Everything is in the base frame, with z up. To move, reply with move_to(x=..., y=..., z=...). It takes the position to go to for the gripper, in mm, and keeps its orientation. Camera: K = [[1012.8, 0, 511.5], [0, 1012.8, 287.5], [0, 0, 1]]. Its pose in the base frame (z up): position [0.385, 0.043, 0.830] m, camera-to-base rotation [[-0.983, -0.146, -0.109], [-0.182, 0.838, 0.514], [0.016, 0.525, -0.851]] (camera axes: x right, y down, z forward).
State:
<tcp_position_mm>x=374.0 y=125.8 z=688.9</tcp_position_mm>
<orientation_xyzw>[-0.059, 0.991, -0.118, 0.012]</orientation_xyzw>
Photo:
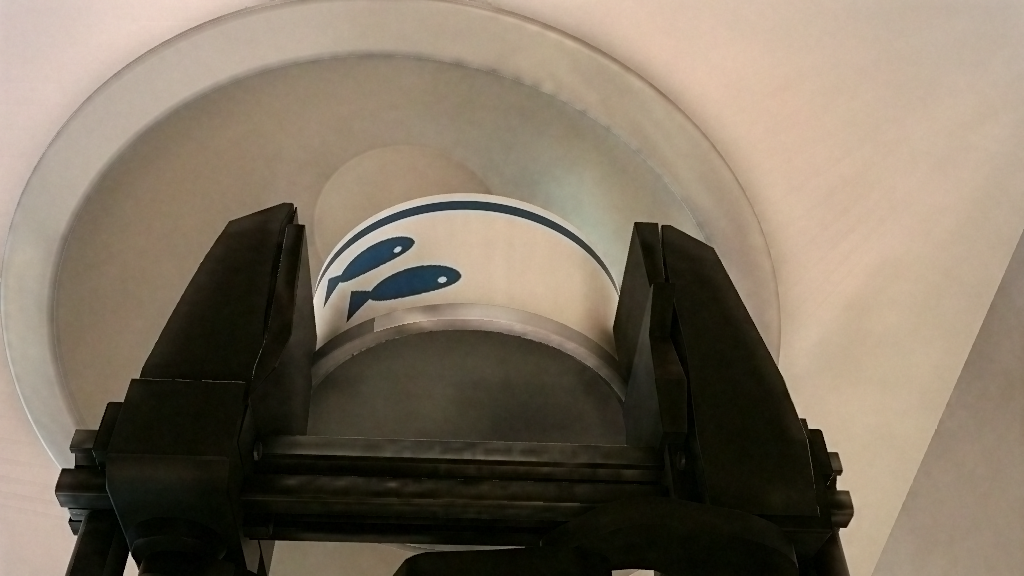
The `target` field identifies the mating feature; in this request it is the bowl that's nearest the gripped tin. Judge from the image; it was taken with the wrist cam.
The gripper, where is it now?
x=374.0 y=125.8 z=688.9
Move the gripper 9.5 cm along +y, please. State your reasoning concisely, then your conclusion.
Now at x=374.0 y=125.8 z=688.9
Move by x=0.0 y=95.0 z=0.0
x: 374.0 + 0.0 = 374.0
y: 125.8 + 95.0 = 220.8
z: 688.9 + 0.0 = 688.9
Answer: move_to(x=374.0, y=220.8, z=688.9)
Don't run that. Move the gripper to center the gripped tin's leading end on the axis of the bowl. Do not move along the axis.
move_to(x=385.8, y=149.0, z=688.9)
